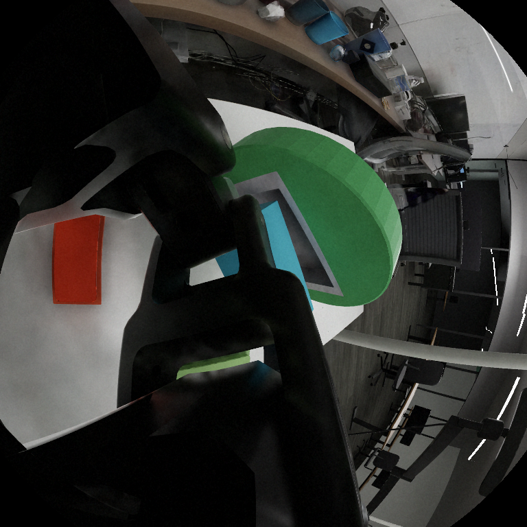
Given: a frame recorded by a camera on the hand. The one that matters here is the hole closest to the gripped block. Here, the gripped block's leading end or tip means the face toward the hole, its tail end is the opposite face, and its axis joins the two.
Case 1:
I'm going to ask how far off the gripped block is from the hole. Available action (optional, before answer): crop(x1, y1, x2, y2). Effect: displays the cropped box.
crop(210, 110, 440, 340)
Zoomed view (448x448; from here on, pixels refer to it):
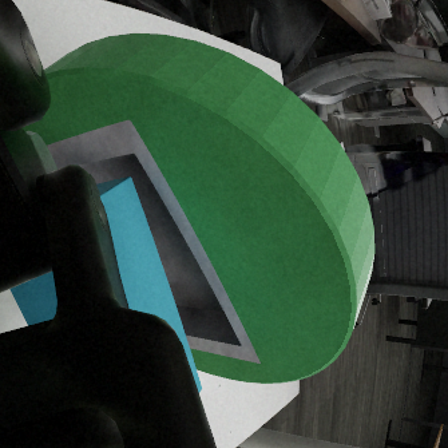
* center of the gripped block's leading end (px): x=123, y=295
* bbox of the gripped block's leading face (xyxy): [39, 175, 202, 388]
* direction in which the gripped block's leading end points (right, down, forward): [0.55, -0.53, 0.64]
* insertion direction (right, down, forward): [0.56, -0.73, 0.38]
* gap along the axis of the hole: 13 mm
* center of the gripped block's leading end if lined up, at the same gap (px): x=122, y=295
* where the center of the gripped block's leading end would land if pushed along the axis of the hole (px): x=148, y=262
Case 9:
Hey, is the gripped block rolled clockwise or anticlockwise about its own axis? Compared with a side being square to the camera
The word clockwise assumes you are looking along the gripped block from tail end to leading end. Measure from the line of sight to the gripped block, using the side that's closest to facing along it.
clockwise
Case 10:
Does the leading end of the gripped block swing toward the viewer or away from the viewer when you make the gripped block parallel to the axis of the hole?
toward
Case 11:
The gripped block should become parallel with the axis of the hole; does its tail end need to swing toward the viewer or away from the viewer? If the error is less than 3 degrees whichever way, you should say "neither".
away
